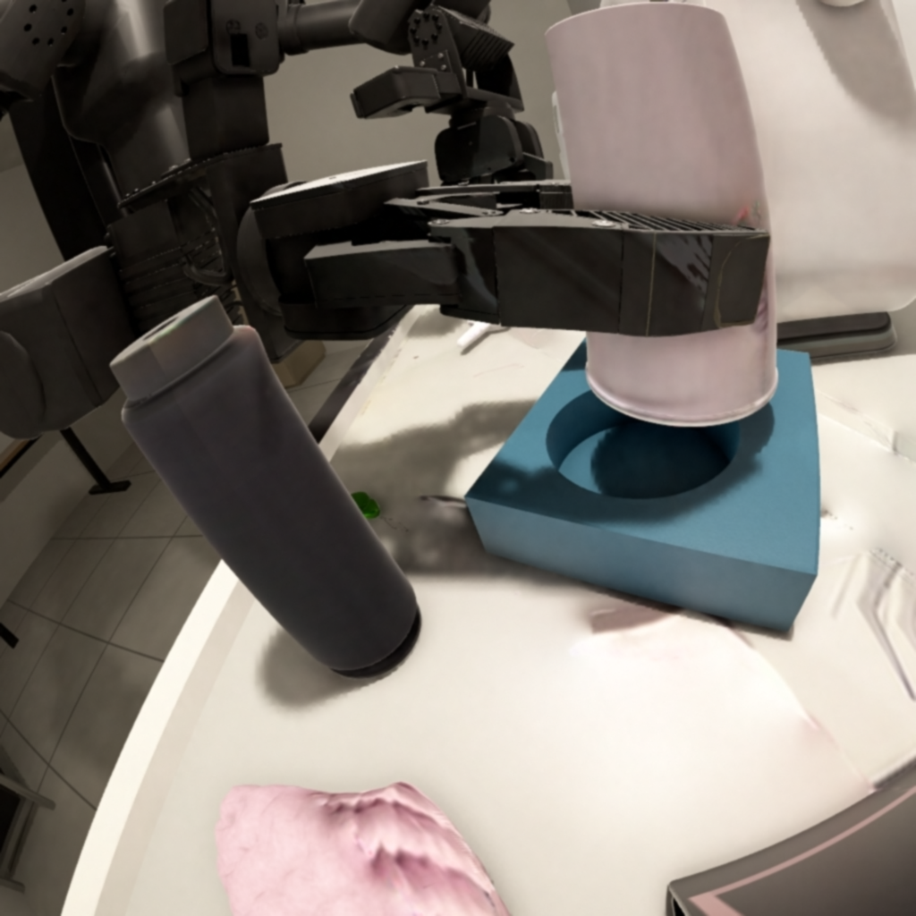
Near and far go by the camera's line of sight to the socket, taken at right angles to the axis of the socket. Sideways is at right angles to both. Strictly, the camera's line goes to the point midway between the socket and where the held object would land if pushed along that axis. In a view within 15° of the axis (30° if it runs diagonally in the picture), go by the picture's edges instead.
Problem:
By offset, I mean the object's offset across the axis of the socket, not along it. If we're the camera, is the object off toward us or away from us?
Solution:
away from us

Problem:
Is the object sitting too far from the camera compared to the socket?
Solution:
Yes

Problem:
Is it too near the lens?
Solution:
No

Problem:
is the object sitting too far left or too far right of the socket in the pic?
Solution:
too far right

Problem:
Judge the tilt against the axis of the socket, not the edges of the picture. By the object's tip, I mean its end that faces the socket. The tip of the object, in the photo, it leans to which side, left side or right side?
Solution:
left

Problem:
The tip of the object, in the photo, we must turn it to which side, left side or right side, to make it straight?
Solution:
right

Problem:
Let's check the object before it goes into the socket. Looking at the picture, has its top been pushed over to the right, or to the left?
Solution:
Right
